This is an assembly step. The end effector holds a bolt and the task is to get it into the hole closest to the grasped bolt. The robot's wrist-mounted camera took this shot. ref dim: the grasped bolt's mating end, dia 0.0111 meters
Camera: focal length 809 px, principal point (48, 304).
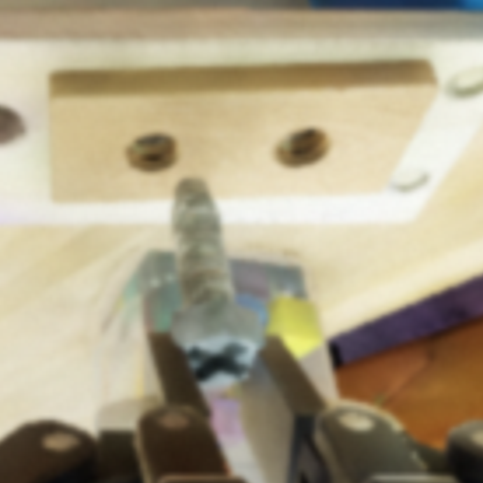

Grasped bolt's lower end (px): (191, 188)
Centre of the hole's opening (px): (153, 154)
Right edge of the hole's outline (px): (181, 149)
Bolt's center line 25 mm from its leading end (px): (202, 266)
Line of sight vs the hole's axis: 50°
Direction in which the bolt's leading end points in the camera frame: [0.01, -0.79, 0.61]
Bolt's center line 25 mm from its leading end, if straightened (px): (203, 275)
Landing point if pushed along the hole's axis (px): (187, 161)
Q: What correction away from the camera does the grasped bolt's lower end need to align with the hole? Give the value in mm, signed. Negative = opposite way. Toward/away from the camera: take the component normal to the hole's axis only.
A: -5
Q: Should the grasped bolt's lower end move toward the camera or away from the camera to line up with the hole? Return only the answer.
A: Toward
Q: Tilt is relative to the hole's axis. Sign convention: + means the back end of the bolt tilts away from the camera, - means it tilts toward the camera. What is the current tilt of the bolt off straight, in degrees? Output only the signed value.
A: -8
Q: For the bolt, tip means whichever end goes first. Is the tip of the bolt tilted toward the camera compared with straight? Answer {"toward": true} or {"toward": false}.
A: {"toward": false}
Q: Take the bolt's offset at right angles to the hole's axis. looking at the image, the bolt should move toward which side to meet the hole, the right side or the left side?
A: the left side
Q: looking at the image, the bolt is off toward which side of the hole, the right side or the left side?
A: the right side
